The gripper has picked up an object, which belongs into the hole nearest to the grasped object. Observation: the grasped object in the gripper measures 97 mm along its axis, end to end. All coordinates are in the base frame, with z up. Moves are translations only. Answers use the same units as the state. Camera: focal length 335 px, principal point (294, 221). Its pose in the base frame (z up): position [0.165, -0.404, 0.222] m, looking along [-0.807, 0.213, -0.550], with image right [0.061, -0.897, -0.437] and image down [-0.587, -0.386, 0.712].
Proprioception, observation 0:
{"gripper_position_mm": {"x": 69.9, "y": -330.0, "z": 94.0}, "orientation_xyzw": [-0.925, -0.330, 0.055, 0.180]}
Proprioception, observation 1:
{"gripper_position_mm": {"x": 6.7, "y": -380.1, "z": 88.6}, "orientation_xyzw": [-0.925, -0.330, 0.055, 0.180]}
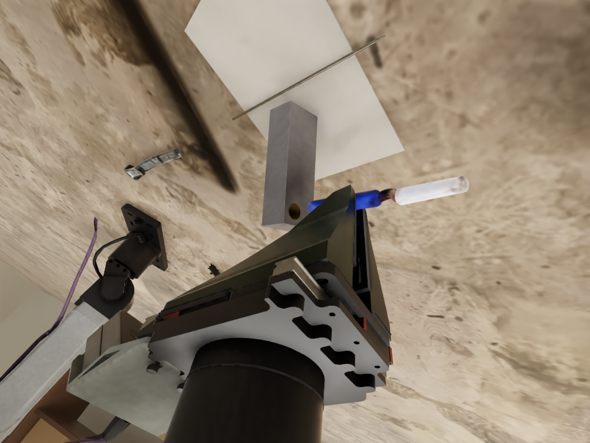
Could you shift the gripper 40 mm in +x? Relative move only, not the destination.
{"x": 40.0, "y": 0.0, "z": 0.0}
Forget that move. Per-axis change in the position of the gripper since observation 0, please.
{"x": -63.2, "y": -50.1, "z": -5.4}
